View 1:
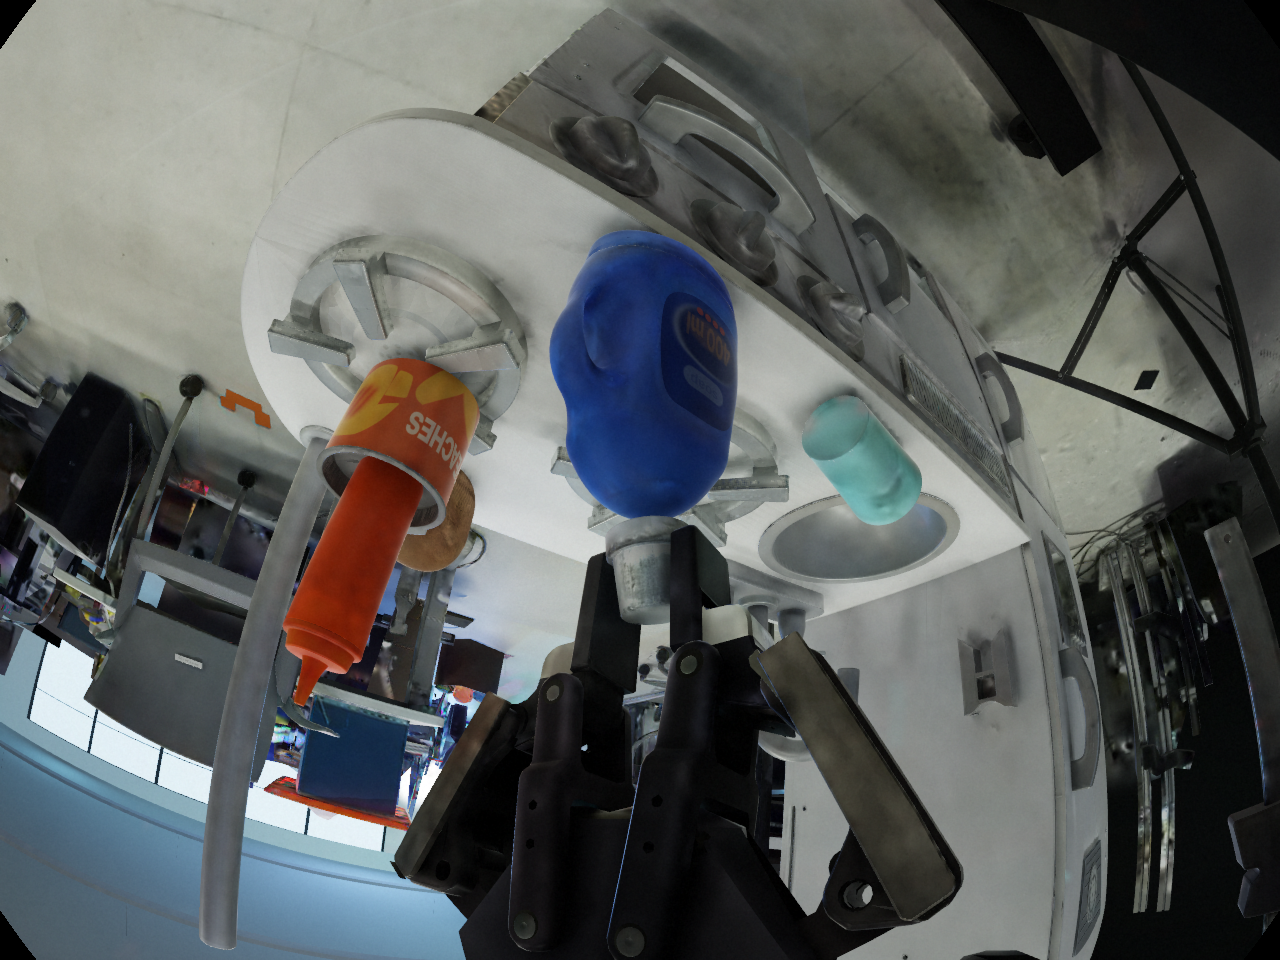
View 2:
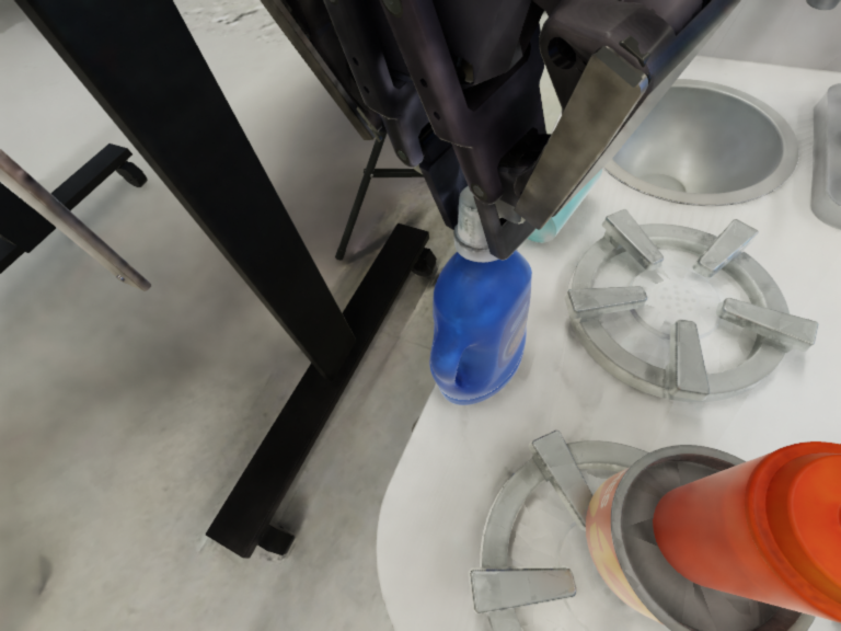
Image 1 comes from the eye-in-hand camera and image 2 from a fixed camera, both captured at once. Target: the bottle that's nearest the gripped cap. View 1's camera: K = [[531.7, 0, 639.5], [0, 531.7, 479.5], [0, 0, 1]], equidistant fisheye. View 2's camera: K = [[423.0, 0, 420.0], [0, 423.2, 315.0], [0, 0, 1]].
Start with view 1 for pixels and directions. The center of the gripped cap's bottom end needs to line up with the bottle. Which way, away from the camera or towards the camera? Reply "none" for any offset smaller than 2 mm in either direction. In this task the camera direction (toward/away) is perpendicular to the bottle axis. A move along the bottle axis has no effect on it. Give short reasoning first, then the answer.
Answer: View 1: leading end at (648, 535), bottle at (634, 508)
View 2: leading end at (483, 242), bottle at (479, 262)
Let g be the gap along the axis, d the offset away from view 1's camera, and s the offset to the right in view 1
s ≈ 5.0 mm
In view 1 it looks 7.5 mm out along the axis: 0.87 g + 0.49 d - 0.01 s = 7.5
In view 2 it looks 1.7 mm across the axis (right is positive): 0.98 d - 0.22 s = 1.7
Solving: g = 7.1 mm, d = 2.9 mm
Final answer: Towards

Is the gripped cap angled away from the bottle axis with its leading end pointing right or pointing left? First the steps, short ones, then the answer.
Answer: Leading end at (648, 535)
20 mm back along its center line: (654, 600)
If it were straight, that would be at (643, 600)
The difference has a component of 11.1 px right
At about 3.64 px/mm, that's 11.1 / 3.64 = 3.0 mm
Its rear end leans asin(3.0 / 20) = 9° that way, so its leading end points left
Final answer: Left
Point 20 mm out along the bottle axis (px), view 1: (627, 571)
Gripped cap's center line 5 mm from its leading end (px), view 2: (483, 233)
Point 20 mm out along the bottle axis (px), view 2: (480, 232)
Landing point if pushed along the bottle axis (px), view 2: (483, 252)
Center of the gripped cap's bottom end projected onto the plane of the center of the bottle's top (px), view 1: (650, 514)

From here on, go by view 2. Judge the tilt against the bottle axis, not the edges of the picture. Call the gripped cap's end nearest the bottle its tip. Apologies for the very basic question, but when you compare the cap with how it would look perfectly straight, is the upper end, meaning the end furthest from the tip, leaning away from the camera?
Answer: Yes

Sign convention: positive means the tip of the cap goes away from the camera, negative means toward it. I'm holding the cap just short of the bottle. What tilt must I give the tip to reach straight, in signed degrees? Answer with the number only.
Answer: 9
